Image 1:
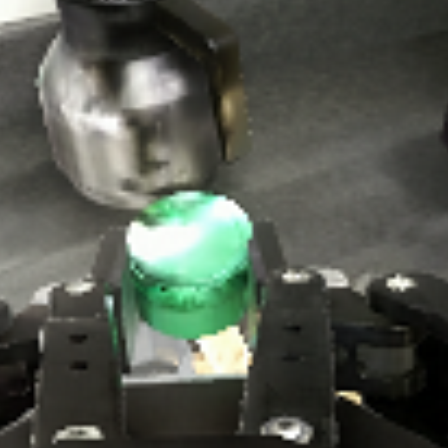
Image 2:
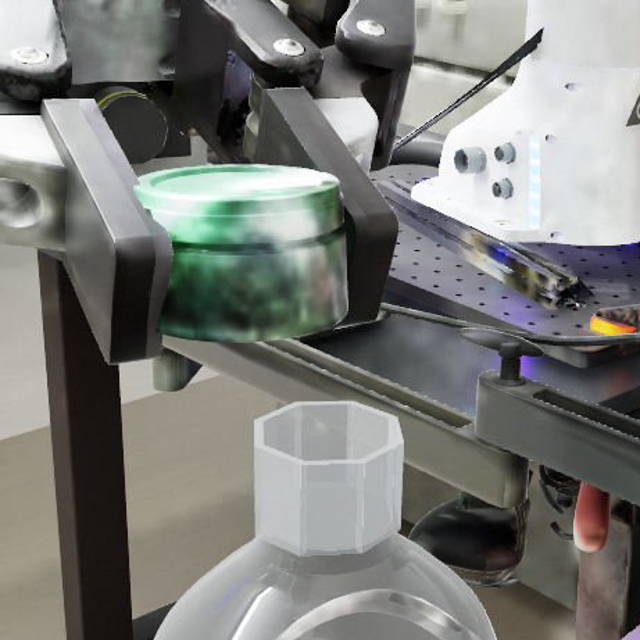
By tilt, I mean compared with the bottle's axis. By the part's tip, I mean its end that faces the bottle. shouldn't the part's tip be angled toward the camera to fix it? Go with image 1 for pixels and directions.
yes

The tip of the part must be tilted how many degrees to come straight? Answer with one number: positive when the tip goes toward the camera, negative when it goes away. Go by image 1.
+4°

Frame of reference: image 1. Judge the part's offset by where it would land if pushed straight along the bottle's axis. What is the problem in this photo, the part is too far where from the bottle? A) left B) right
B

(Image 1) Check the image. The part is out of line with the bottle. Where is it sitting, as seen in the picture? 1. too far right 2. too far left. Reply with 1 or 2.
1

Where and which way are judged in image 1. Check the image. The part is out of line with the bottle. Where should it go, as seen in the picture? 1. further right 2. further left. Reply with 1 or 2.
2
